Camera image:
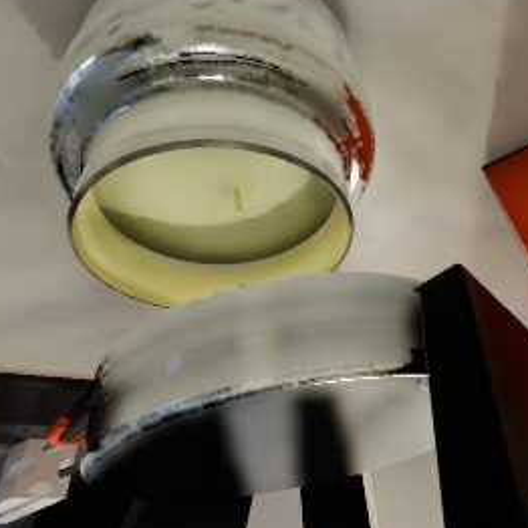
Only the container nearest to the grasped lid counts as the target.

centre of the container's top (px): (221, 247)
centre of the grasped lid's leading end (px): (297, 369)
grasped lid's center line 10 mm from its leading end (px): (304, 431)
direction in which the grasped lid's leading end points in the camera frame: [-0.17, -0.73, 0.66]
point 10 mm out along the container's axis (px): (219, 288)
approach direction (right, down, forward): [-0.14, -0.74, 0.66]
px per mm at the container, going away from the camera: 2.8
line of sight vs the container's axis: 54°
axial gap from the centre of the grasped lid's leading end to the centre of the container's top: 28.0 mm
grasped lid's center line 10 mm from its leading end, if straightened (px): (302, 432)
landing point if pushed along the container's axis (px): (285, 242)

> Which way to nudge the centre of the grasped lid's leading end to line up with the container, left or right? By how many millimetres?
left, 13.9 mm

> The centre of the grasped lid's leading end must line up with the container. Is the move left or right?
left

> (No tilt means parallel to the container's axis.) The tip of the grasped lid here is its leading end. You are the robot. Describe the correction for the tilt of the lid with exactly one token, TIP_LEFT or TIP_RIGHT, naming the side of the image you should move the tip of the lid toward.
TIP_RIGHT

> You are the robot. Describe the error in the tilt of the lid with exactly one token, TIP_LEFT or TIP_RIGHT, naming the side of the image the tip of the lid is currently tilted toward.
TIP_LEFT
